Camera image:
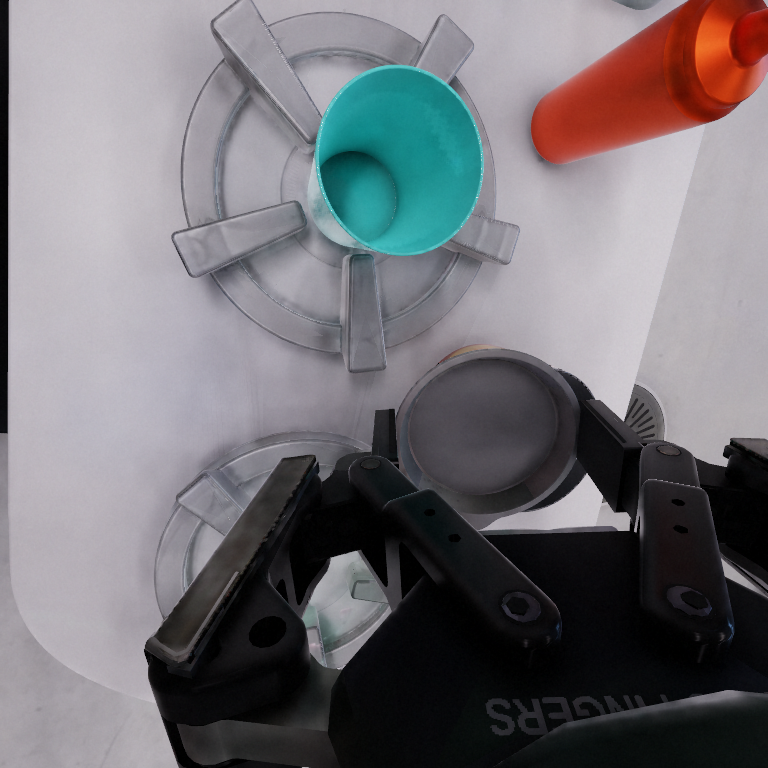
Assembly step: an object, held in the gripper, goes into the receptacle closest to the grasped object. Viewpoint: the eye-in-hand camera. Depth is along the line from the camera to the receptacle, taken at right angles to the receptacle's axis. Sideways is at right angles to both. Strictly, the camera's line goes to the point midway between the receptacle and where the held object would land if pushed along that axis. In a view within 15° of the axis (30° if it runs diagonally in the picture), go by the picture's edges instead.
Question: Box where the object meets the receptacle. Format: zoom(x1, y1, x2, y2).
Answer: zoom(210, 100, 680, 570)
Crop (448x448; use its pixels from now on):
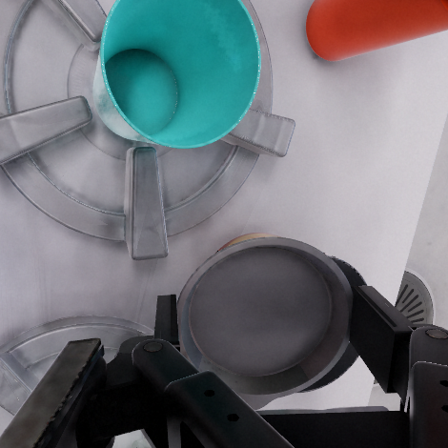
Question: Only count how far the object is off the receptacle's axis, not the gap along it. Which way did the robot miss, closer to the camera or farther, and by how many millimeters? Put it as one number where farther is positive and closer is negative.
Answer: -31.3 mm
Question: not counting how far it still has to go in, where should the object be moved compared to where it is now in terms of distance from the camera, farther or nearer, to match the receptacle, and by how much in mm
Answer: farther, 31.3 mm
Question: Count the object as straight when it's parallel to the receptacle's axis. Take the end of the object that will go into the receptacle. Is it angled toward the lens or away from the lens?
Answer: Away from the lens
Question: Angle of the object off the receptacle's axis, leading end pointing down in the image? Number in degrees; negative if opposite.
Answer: -13.6
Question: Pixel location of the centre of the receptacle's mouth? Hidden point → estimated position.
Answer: (310, 326)
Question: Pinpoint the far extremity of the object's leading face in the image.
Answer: (313, 352)
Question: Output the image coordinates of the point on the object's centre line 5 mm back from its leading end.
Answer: (261, 319)
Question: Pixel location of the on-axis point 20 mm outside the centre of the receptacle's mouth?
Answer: (339, 344)
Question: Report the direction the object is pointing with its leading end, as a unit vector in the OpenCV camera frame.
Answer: [-0.01, -0.35, 0.94]
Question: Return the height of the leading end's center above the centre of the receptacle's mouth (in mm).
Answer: 10.2 mm
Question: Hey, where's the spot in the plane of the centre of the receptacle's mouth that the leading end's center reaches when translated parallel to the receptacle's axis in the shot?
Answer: (247, 305)
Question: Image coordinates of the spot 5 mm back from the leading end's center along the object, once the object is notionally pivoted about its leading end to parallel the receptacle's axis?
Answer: (265, 318)
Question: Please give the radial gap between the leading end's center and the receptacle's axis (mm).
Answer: 32.1 mm
